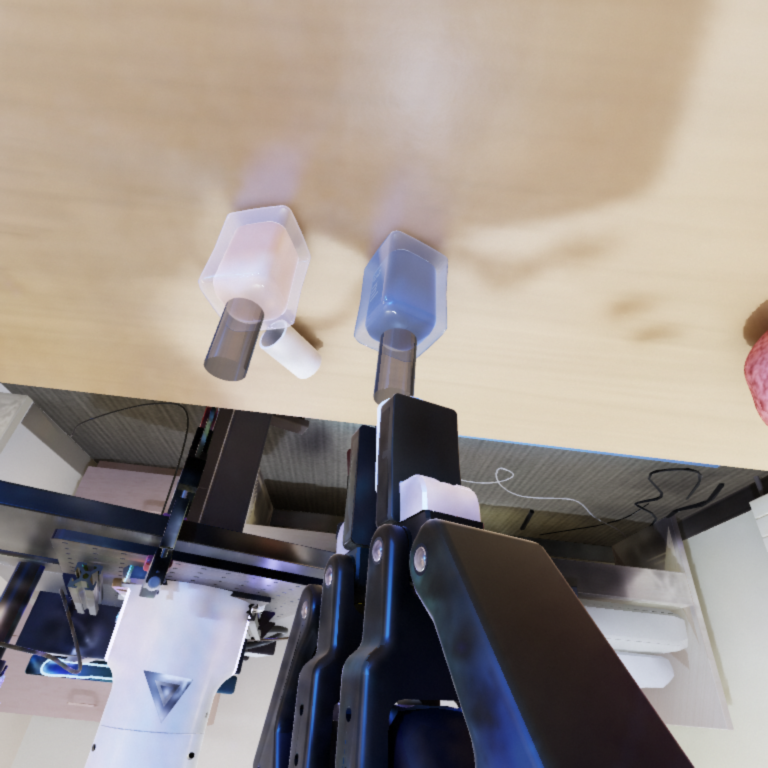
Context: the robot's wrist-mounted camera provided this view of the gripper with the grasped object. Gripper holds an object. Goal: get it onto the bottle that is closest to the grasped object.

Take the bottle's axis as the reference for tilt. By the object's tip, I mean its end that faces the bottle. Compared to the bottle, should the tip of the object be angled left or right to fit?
Right.

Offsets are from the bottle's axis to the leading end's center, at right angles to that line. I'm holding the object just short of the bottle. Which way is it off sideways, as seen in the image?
Right.

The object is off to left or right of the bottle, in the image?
Right

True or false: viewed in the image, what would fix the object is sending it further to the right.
False
